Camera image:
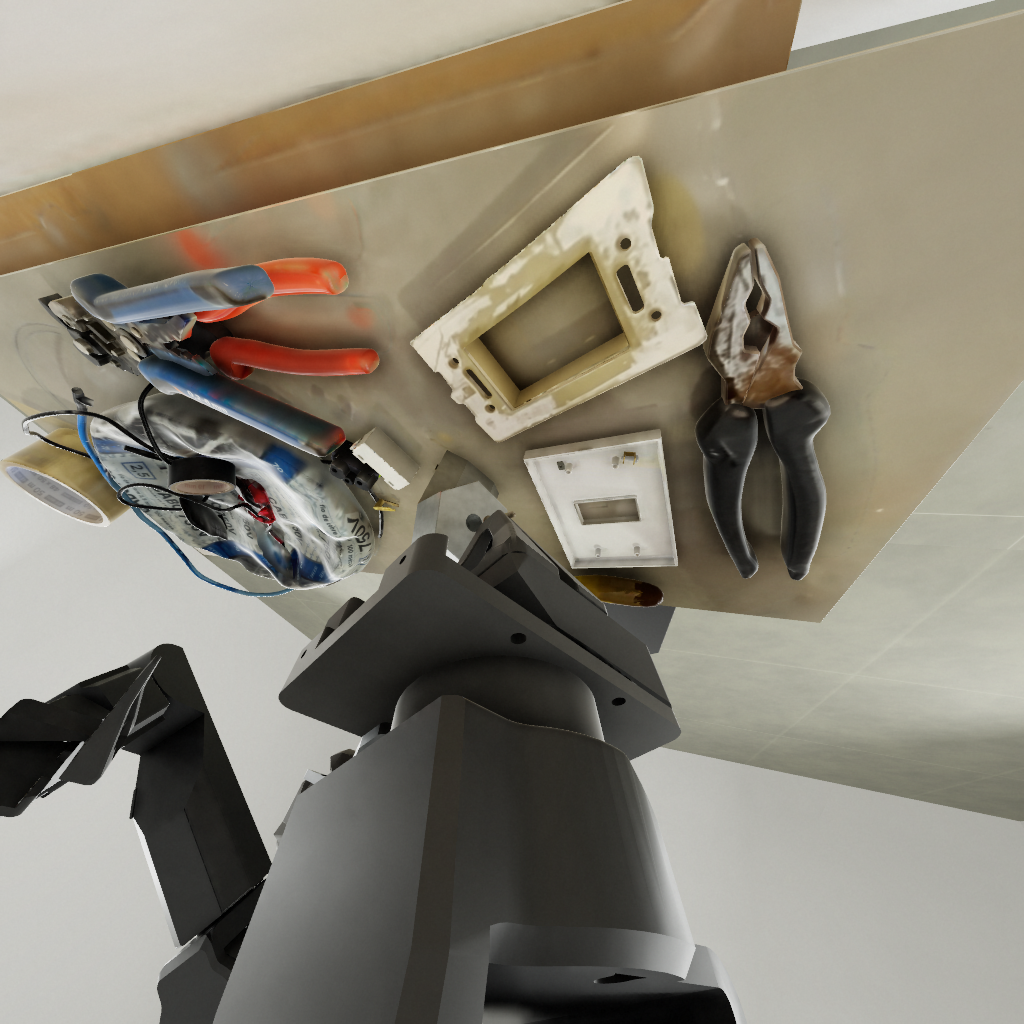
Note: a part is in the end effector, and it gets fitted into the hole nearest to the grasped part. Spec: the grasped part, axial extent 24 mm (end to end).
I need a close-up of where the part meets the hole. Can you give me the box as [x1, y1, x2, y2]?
[440, 480, 540, 580]
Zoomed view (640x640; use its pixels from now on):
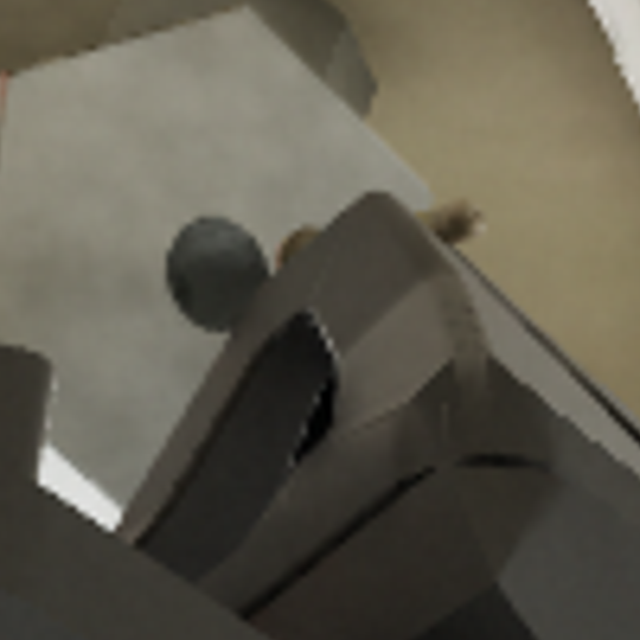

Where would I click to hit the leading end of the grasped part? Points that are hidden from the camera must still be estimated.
(301, 267)

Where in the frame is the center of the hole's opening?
(218, 273)

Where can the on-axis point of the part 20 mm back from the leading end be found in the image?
(441, 226)

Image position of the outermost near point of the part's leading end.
(271, 277)

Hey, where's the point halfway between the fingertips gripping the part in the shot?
(352, 265)

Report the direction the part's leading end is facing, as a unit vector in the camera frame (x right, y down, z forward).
[-0.59, 0.18, 0.79]

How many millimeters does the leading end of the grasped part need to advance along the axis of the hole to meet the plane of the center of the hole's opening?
17.3 mm

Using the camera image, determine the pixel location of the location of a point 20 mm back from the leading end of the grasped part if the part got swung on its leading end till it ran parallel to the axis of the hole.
(439, 223)

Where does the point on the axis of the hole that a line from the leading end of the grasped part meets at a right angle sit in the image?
(321, 239)

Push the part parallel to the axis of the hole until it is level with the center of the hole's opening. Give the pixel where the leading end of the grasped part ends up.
(199, 300)

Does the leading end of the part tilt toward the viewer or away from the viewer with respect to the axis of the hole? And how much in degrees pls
0 deg

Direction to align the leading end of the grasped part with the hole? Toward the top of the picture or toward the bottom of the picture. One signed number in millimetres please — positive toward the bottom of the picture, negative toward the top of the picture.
-1.8

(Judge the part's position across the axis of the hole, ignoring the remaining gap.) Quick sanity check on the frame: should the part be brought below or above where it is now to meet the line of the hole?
Above

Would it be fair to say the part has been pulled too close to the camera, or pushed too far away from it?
pulled

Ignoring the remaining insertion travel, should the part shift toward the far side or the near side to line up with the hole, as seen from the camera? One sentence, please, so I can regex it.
It should shift toward the far side.

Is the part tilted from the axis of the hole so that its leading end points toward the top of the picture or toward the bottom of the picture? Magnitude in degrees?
up, 1 deg
